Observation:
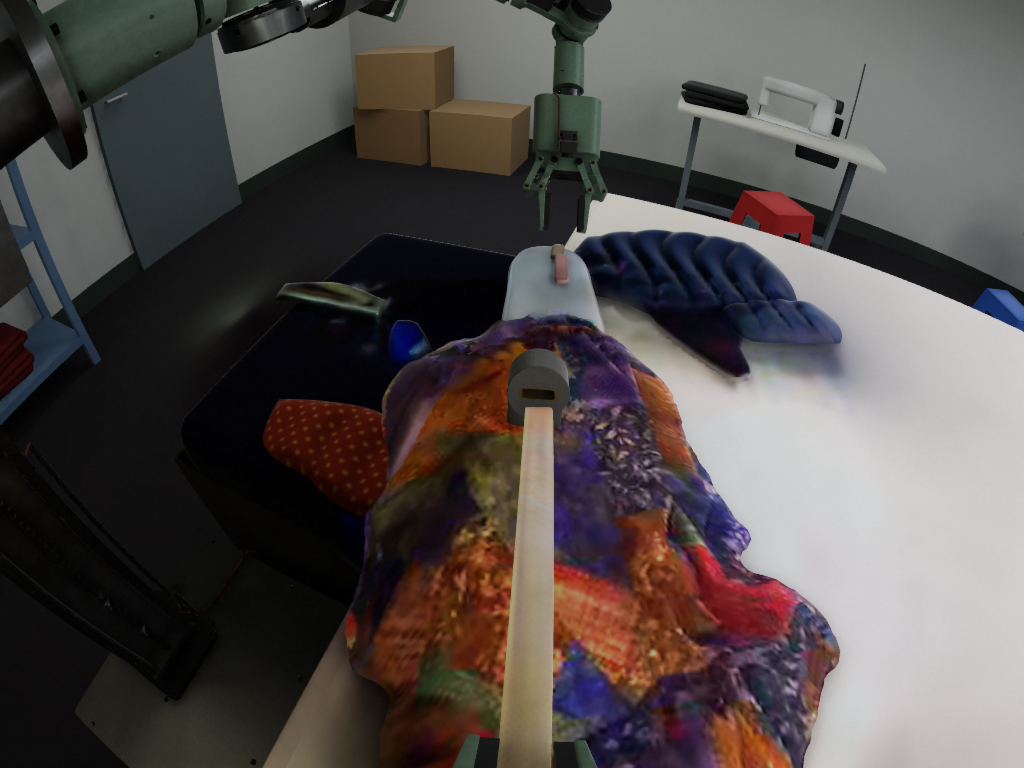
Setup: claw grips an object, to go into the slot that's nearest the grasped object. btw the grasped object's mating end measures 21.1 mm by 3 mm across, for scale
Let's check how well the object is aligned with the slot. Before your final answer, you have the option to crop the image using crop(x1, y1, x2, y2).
crop(480, 350, 600, 470)
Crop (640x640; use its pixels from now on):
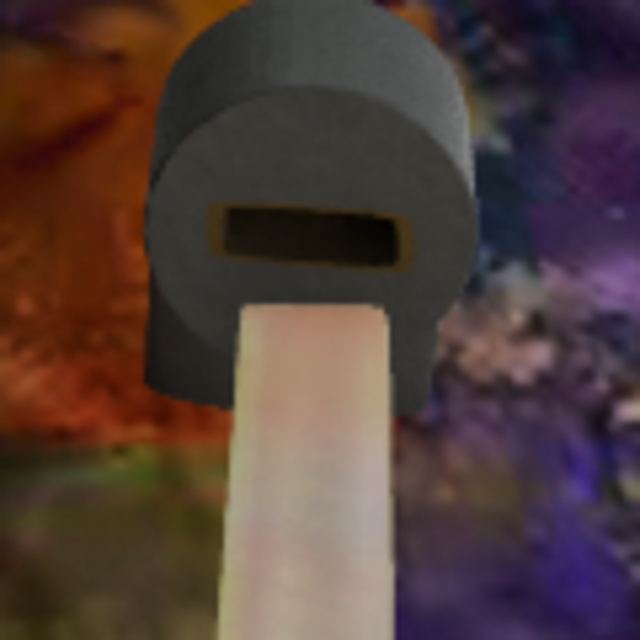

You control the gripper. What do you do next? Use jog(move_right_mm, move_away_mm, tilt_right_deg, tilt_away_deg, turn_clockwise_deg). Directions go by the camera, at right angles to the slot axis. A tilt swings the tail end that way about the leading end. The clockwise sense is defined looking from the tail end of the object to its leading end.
jog(-0.9, 1.1, 1, -1, 3)
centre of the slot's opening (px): (310, 236)
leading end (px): (315, 310)
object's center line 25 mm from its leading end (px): (312, 409)
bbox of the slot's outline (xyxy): [221, 206, 399, 266]
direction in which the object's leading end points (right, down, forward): [0.06, -0.49, 0.87]
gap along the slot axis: 23 mm
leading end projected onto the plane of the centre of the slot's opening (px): (316, 230)
